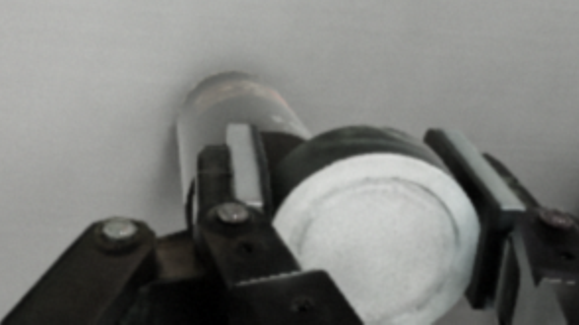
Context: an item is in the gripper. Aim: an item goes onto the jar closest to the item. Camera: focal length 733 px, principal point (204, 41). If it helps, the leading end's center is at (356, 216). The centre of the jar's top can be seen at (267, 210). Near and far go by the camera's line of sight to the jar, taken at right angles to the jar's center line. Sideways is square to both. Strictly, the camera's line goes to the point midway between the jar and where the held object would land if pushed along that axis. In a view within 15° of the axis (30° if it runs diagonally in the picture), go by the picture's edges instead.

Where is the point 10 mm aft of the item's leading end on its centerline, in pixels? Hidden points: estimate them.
(368, 245)
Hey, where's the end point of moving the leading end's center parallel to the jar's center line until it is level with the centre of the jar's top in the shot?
(320, 167)
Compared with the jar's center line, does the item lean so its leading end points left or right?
right
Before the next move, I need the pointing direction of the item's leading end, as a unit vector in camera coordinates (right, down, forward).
[-0.04, -0.32, 0.95]
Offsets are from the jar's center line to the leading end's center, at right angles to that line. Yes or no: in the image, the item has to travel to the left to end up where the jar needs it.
Yes
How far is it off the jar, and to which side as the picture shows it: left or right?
16.7 mm to the right
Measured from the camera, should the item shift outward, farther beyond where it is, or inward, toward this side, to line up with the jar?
Outward
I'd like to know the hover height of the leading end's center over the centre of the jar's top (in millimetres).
33.2
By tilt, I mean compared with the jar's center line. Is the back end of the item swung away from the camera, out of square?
Yes
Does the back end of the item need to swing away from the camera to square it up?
No
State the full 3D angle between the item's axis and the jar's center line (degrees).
11
